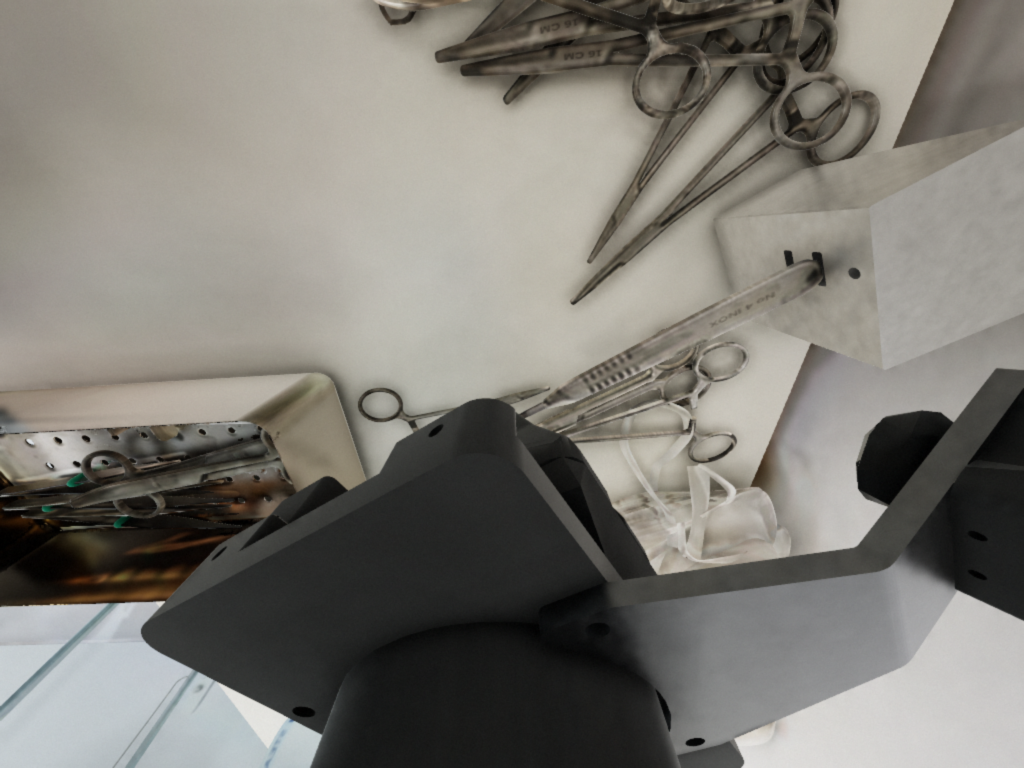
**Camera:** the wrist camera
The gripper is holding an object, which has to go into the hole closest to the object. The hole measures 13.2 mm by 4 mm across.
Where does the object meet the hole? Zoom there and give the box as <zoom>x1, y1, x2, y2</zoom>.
<zoom>710, 210, 880, 380</zoom>
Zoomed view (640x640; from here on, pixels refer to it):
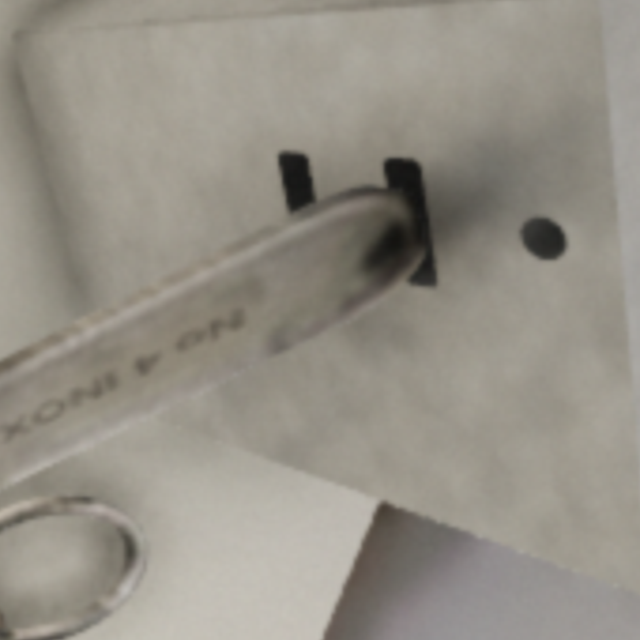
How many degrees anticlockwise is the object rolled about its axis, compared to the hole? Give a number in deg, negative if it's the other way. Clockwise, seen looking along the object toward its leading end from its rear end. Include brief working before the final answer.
Across its leading end, its midline runs from (405, 178) to (421, 262)
Matched to the hole, that would run from (404, 178) to (422, 263)
So it's rolled about 1° clockwise
Final answer: -1
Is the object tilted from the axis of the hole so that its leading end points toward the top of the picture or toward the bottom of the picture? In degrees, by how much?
0 degrees
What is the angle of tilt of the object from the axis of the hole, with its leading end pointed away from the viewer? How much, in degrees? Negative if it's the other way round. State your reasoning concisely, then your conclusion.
Leading end at (413, 221)
30 mm back along its center line: (76, 387)
If it were straight, that would be at (85, 382)
The difference has a component of 10.8 px away from the viewer
At about 4.89 px/mm, that's 10.8 / 4.89 = 2.2 mm
Its rear end leans asin(2.2 / 30) = 4° that way, so its leading end points toward the viewer
Final answer: -4
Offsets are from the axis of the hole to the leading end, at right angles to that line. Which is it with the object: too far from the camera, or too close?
Too close to the camera, 2.3 mm.
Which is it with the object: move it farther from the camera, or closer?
Move it farther from the camera, 2.3 mm.
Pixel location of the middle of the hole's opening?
(410, 223)
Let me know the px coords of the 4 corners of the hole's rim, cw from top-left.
(382, 157), (419, 159), (439, 289), (402, 283)
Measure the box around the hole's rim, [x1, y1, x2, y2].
[382, 157, 439, 289]
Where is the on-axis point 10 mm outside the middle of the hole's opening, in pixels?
(299, 278)
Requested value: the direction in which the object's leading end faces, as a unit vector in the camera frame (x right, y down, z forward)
[0.85, -0.45, -0.29]
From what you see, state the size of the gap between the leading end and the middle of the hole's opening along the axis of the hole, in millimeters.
1.2 mm
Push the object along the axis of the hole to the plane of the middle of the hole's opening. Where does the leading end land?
(427, 214)
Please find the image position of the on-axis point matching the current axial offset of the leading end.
(397, 230)
